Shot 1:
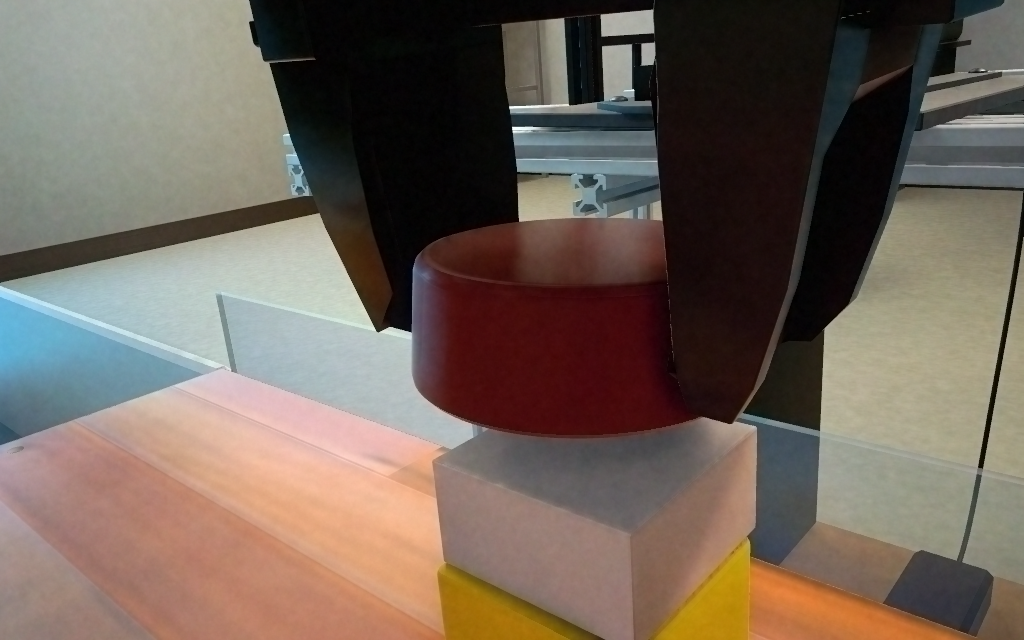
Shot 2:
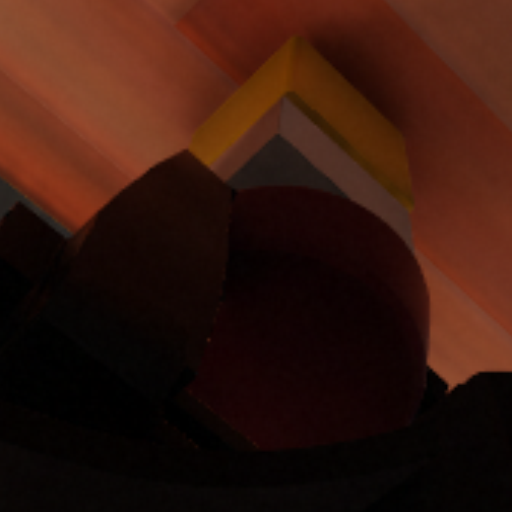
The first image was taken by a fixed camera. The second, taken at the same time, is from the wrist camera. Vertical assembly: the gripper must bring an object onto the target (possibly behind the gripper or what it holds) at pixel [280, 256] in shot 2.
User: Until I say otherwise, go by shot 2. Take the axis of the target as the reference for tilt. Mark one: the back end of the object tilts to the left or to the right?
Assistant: left
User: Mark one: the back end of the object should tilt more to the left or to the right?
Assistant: right
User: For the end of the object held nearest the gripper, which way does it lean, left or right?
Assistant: left
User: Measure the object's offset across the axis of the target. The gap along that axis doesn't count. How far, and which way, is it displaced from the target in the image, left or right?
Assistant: 2 mm right
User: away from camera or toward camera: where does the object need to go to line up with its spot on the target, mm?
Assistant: toward camera, 3 mm
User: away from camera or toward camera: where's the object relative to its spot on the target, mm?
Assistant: away from camera, 3 mm
